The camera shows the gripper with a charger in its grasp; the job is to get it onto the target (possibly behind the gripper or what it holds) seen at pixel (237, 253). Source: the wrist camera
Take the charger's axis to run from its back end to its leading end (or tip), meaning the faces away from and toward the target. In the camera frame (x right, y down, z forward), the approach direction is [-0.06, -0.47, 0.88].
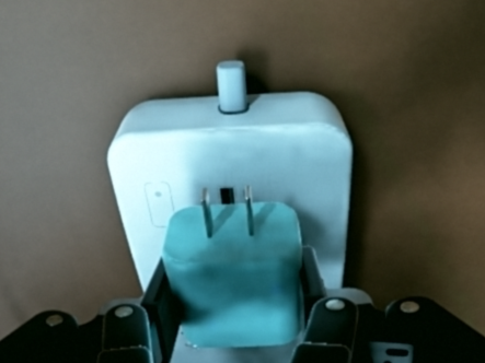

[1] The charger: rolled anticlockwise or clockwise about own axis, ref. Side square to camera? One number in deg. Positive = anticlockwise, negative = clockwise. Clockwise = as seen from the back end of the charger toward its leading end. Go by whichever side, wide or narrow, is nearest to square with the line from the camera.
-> 6
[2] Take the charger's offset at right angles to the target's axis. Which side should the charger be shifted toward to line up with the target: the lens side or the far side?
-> the far side
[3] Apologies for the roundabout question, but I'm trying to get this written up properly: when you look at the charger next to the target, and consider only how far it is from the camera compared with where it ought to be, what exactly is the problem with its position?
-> It's too close to the camera
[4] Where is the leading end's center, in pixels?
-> (237, 248)
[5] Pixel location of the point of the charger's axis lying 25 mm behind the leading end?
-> (236, 300)
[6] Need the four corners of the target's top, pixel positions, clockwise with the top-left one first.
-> (100, 138), (354, 124), (338, 329), (158, 337)
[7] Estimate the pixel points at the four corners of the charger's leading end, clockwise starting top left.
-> (180, 204), (284, 198), (287, 285), (198, 289)
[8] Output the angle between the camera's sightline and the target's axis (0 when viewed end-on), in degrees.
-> 44°
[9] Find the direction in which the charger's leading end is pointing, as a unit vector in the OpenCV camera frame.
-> [-0.05, -0.47, 0.88]
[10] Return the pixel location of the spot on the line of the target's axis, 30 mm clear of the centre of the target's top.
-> (237, 311)
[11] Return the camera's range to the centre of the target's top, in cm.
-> 18.9 cm
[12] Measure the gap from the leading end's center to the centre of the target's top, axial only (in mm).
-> 11.8 mm
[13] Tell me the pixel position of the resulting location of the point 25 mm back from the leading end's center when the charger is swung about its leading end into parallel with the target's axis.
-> (237, 300)
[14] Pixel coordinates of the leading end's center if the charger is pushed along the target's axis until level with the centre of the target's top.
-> (237, 227)
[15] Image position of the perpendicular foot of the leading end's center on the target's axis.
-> (237, 274)
